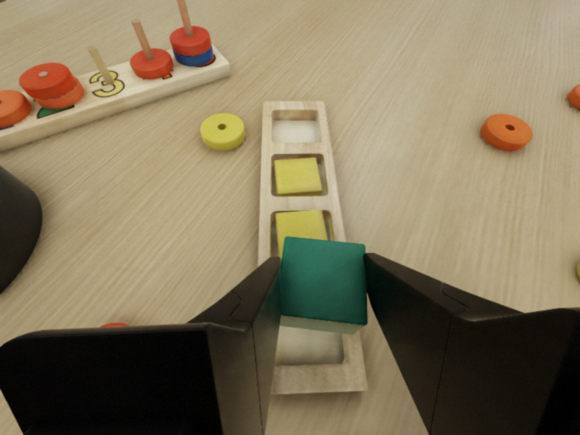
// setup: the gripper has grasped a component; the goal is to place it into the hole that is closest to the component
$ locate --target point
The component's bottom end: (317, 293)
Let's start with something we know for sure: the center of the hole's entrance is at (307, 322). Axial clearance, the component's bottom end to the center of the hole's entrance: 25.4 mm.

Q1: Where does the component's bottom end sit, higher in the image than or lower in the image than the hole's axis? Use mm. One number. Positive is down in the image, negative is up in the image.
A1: -8

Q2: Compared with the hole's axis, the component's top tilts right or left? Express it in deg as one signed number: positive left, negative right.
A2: 1.1

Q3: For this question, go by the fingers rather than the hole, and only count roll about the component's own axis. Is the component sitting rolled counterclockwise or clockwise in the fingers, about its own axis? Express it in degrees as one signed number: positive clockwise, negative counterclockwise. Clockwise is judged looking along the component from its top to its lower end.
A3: 8.9

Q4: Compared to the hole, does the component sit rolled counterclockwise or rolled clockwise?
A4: Clockwise

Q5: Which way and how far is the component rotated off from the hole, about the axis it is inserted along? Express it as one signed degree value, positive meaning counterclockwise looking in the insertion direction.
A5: -8.3°

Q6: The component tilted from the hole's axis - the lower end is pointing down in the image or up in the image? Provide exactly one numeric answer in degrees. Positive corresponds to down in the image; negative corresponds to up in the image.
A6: 0.3
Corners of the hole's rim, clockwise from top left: (269, 286), (340, 284), (350, 363), (268, 366)
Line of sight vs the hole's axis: 10.7°
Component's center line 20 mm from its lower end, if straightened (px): (322, 280)
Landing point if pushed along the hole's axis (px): (312, 306)
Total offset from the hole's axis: 9 mm
